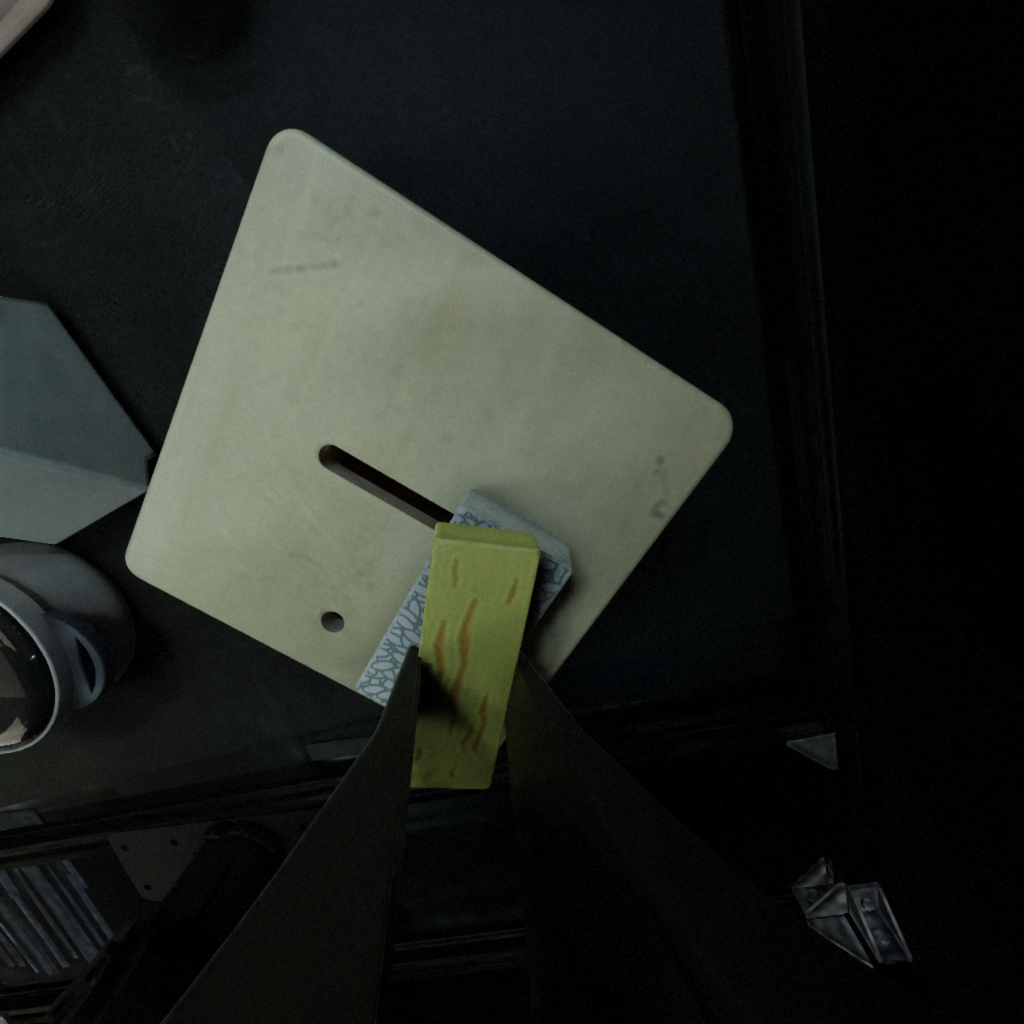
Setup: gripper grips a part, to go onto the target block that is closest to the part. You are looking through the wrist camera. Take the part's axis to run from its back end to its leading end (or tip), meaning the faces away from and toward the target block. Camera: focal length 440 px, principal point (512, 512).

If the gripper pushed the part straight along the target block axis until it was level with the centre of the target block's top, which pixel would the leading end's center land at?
(468, 639)

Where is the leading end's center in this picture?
(464, 652)

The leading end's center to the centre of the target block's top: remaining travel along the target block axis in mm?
6.8 mm

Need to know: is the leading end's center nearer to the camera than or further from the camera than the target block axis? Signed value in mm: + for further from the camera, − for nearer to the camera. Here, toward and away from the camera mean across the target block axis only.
0.1

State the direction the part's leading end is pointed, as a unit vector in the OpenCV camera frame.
[-0.12, -0.33, 0.94]

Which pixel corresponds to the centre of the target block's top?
(456, 635)

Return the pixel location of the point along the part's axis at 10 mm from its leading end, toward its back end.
(465, 677)

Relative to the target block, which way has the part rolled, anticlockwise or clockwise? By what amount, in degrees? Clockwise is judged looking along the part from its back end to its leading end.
20.5 deg anticlockwise

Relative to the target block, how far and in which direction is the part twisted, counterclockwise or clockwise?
It's twisted 20.5° counterclockwise.

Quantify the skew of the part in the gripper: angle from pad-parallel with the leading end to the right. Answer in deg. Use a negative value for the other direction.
2.6
